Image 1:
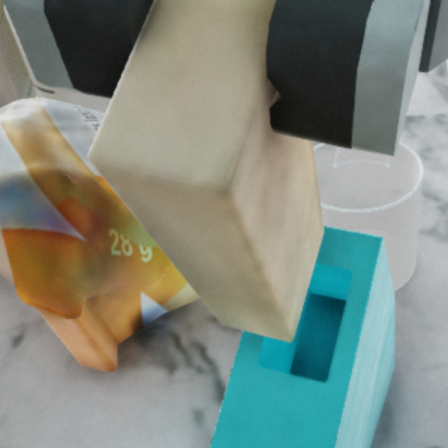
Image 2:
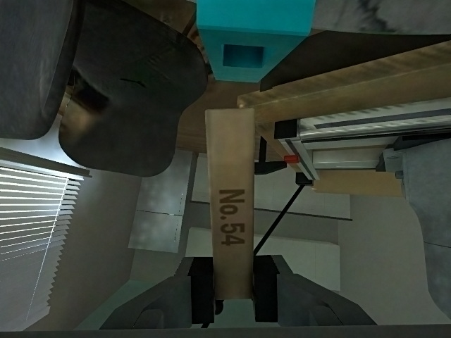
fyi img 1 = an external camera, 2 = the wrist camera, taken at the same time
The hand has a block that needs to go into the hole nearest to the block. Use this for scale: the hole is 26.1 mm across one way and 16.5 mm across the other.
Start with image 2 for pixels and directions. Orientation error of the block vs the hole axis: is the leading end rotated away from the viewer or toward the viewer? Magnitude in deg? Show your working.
Leading end at (228, 110)
50 mm back along its center line: (231, 230)
If it were straight, that would be at (221, 226)
The difference has a component of 3.5 px toward the viewer
At about 1.4 px/mm, that's 3.5 / 1.4 = 2.5 mm
Its back end leans asin(2.5 / 50) = 3° that way, so its leading end points away from the viewer
So: 3° away
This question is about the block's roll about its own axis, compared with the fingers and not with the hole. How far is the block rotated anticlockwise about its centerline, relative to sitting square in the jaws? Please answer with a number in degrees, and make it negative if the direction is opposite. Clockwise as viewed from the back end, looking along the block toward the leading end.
-1
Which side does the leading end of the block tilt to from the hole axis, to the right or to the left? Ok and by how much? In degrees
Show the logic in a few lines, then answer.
Leading end at (228, 110)
50 mm back along its center line: (231, 230)
If it were straight, that would be at (221, 226)
The difference has a component of 10.2 px to the right
At about 2.25 px/mm, that's 10.2 / 2.25 = 4.5 mm
Its back end leans asin(4.5 / 50) = 5° that way, so its leading end points to the left
So: 5° left
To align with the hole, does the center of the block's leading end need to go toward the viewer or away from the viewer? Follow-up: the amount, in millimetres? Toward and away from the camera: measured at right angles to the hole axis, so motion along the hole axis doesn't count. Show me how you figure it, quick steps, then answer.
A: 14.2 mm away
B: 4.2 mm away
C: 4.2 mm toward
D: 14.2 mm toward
Image 2: leading end at (228, 110), hole at (245, 58)
Image 1: leading end at (273, 276), hole at (305, 317)
Let g be the gap along the axis, d the offset away from image 2's camera, and s the offset to the right in image 2
s ≈ -4.5 mm
In image 2 it looks 16.5 mm out along the axis: 0.97 g + 0.24 d + 0.01 s = 16.5
In image 1 it looks 0.4 mm across the axis (right is positive): -0.77 d + 0.63 s = 0.4
Solving: g = 18.1 mm, d = -4.2 mm
So: B
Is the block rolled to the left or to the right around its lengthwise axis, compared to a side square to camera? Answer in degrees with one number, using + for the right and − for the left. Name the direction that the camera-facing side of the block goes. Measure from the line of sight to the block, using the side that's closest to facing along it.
+2
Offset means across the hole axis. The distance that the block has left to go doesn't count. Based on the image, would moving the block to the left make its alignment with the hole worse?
Yes
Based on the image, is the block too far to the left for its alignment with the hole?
Yes
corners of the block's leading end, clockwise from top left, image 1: (255, 213), (325, 229), (293, 344), (219, 325)
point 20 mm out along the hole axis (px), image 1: (288, 297)
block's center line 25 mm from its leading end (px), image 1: (257, 233)
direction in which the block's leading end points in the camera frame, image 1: [0.06, 0.36, 0.93]
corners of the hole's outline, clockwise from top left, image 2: (221, 43), (278, 47), (261, 68), (222, 66)
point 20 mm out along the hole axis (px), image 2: (240, 116)
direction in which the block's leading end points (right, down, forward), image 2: [-0.03, -0.97, -0.25]
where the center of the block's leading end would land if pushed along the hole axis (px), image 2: (232, 54)
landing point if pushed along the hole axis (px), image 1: (290, 297)
